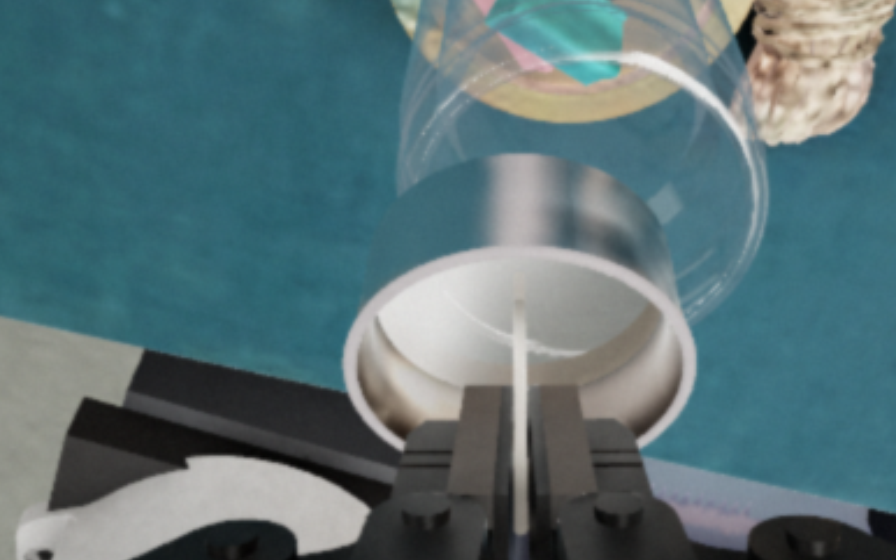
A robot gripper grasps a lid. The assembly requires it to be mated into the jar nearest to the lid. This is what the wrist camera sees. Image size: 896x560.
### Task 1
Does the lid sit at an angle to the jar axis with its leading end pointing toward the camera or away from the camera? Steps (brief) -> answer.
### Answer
If it were straight, the lid would be seen about 34° from end-on
It's seen about 44° from end-on
Its tail end leans 44 - 34 = 10° away from the camera, so its leading end points toward the camera
Final answer: Toward
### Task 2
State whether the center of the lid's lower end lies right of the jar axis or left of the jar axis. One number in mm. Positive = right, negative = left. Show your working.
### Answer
Leading end at (519, 272), jar at (583, 217)
Gap along the axis ≈ 12.6 mm
Pushed straight in, it lands at (519, 229)
Its miss has a component of 64.4 px left
Scale that way ≈ 6.02 px/mm
Offset = 64.4 / 6.02 = 10.7 mm
Final answer: -10.7
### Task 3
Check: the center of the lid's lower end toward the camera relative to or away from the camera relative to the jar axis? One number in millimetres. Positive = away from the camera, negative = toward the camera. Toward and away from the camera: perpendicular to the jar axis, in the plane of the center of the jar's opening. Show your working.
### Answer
Leading end at (519, 272), jar at (583, 217)
Gap along the axis ≈ 12.6 mm
Pushed straight in, it lands at (519, 229)
Its miss has a component of 9.7 px away from the camera
Scale that way ≈ 5.11 px/mm
Offset = 9.7 / 5.11 = 1.9 mm
Final answer: 1.9
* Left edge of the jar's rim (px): (418, 223)
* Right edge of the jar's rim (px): (749, 210)
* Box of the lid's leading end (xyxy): [367, 153, 670, 370]
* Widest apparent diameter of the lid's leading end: 303 px
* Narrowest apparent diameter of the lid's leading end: 216 px
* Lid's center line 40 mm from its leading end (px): (520, 483)
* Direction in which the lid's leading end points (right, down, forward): [-0.01, -0.70, 0.72]
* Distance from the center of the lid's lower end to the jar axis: 10.9 mm
